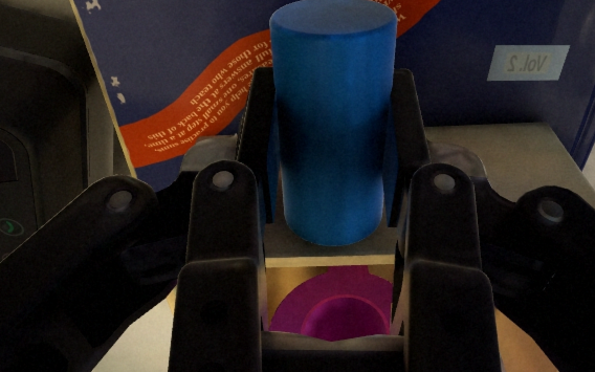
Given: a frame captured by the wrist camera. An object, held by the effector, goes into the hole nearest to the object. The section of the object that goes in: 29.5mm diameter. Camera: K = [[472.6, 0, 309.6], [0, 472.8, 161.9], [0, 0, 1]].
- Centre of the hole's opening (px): (345, 332)
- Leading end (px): (333, 212)
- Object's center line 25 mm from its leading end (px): (332, 142)
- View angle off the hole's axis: 32°
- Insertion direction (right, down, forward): [0.10, 0.78, 0.62]
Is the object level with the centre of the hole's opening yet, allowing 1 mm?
No
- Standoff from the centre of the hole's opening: 60.8 mm
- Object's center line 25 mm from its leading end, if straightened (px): (326, 146)
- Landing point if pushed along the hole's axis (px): (345, 326)
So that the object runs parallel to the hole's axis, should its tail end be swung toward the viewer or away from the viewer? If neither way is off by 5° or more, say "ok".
ok
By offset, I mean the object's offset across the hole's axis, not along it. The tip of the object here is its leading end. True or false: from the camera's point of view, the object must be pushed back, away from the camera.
False
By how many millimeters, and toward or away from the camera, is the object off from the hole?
2.3 mm away from the camera.
